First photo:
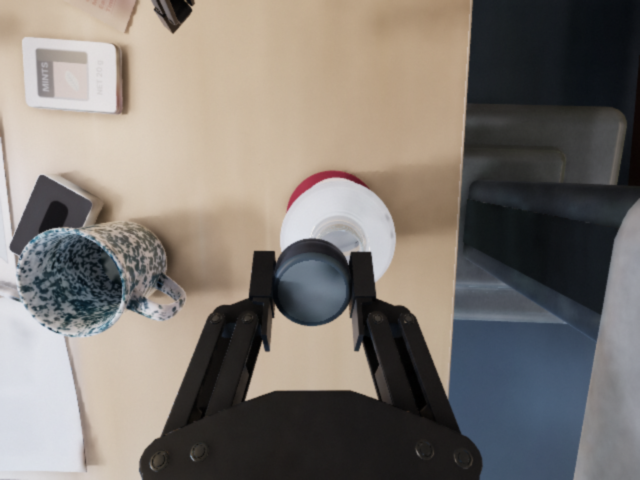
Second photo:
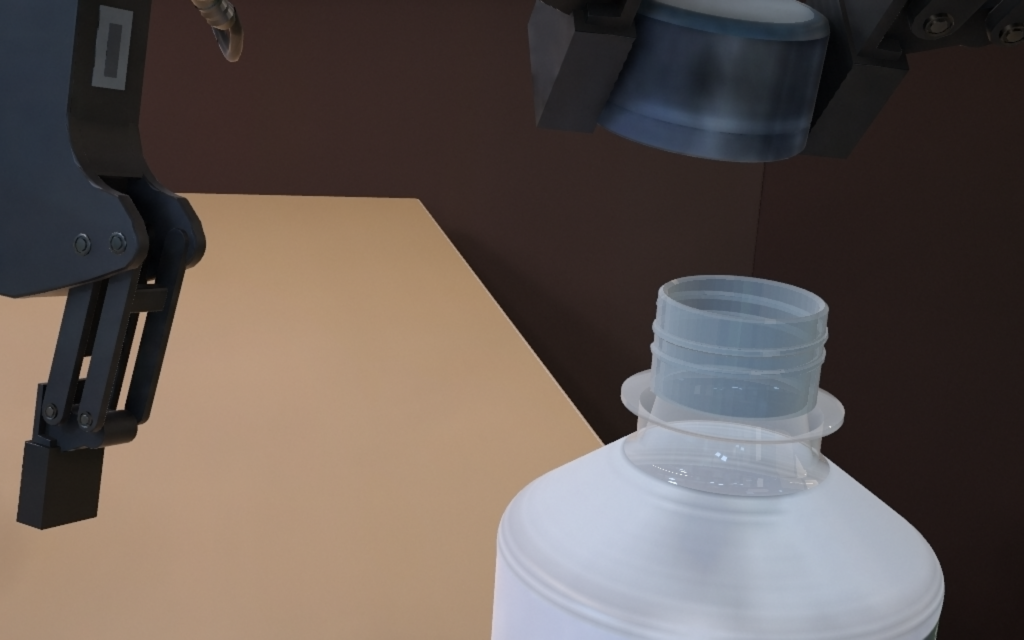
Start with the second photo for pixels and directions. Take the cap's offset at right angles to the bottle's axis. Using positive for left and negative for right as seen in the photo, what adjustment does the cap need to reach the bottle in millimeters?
-9.5 mm
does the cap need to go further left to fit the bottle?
no
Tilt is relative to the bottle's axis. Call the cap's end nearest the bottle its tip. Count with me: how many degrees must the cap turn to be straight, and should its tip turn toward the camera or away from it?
7 degrees, toward the camera.
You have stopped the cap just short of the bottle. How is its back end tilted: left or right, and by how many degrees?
Right, 6°
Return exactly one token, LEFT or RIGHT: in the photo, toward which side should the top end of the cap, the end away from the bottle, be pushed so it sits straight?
LEFT
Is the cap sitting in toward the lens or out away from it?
in
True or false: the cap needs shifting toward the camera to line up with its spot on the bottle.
False
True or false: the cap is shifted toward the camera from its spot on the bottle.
True
